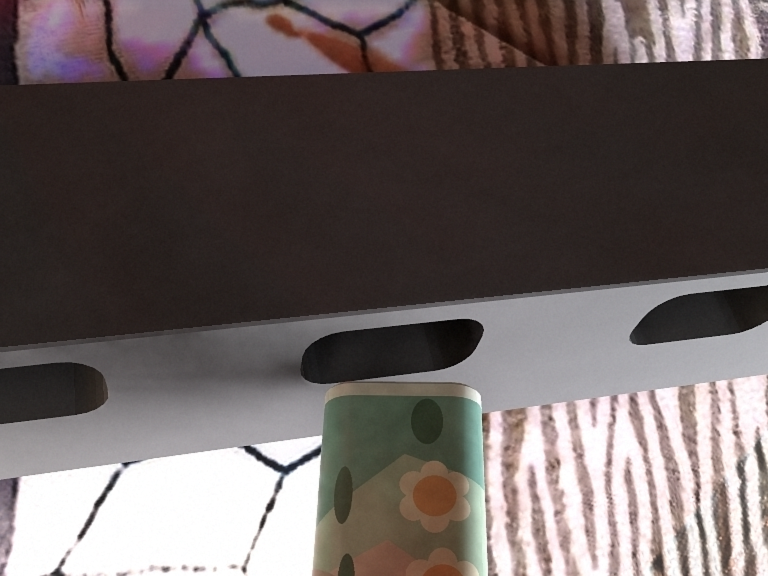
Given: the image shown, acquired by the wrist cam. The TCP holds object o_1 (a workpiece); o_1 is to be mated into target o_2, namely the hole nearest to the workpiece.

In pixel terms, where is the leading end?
(403, 398)

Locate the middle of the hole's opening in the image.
(392, 352)

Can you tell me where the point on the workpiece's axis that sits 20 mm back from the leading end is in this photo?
(400, 526)

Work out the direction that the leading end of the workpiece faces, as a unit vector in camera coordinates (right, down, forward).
[0.03, -0.82, 0.57]

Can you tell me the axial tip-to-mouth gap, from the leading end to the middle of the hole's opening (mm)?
7.8 mm

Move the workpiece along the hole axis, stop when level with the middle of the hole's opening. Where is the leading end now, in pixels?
(392, 352)

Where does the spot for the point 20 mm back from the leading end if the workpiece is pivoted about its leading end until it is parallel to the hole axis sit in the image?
(433, 527)

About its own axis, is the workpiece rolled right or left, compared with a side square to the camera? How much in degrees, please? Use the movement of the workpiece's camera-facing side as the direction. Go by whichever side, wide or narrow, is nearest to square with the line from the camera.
left, 1°

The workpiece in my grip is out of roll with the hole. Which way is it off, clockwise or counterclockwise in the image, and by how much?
Counterclockwise, by 11°.

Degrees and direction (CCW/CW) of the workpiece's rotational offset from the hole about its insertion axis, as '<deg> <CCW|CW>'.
11 CCW

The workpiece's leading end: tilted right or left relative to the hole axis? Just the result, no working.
right

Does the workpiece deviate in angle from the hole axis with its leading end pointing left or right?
right

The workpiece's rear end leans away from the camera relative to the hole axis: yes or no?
no
